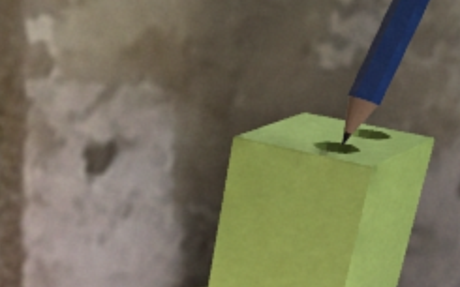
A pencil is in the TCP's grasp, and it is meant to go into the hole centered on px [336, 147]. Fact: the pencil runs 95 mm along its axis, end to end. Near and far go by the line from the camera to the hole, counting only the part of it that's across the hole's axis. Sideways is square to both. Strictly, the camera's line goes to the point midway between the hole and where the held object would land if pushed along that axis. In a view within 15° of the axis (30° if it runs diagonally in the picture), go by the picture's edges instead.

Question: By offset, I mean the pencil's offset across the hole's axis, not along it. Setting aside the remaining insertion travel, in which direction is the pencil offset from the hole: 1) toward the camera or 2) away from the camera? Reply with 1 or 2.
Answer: 1

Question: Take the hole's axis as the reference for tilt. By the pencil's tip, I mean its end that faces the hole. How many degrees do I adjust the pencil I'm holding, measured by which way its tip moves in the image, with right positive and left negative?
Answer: 13°

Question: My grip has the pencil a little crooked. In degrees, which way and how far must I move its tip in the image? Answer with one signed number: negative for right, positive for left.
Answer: -13°

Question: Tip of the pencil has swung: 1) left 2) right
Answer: 1

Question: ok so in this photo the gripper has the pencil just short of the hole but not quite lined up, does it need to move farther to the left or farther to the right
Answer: farther to the left

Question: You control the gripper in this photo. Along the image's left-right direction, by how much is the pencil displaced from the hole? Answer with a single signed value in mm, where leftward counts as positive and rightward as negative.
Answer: -1.2 mm

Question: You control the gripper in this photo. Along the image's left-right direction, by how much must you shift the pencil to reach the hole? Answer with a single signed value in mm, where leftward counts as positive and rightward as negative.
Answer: +1.2 mm

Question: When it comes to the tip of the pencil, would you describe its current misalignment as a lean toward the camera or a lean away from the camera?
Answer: Toward

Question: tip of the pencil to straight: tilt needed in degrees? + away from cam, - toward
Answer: +14°

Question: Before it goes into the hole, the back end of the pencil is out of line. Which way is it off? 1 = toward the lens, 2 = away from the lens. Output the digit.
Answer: 2
